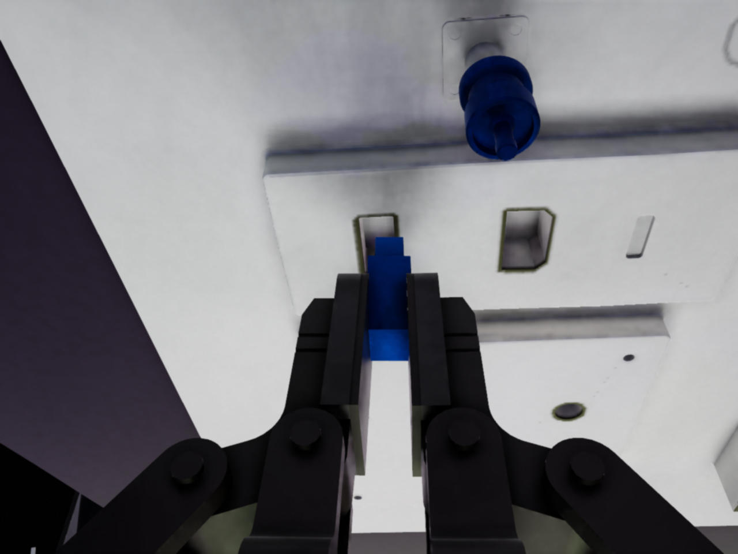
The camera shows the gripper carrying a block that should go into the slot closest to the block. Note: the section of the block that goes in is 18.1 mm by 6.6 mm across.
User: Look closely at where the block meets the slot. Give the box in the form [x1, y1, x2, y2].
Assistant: [290, 170, 530, 410]
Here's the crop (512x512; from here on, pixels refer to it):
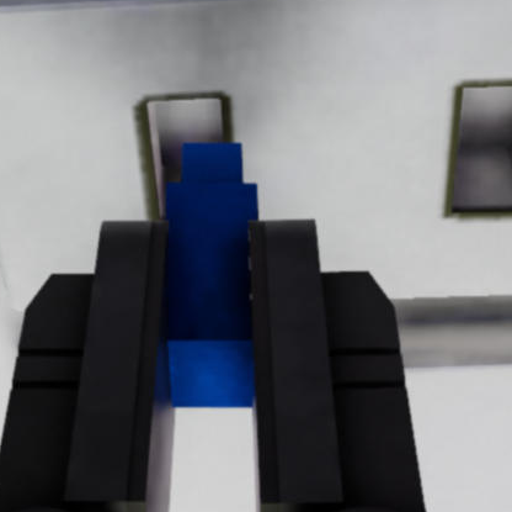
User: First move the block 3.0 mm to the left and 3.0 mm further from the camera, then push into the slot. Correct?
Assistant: No. Tilt the block's back end 6 degrees further from the camera, pivoting on its leading end. Then make that move, and slide it straight in.
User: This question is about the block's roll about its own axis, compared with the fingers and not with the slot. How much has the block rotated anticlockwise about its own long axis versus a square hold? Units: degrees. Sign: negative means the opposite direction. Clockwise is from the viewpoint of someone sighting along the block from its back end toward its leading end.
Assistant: 1
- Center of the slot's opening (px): (189, 165)
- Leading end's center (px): (215, 205)
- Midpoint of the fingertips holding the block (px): (210, 332)
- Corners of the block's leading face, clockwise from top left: (182, 142), (241, 140), (246, 264), (190, 265)
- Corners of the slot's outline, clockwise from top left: (145, 102), (220, 98), (229, 223), (160, 226)
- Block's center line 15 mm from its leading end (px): (215, 297)
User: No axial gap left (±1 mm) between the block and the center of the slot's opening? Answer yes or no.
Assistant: No
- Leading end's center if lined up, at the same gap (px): (189, 224)
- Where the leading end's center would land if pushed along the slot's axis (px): (214, 147)
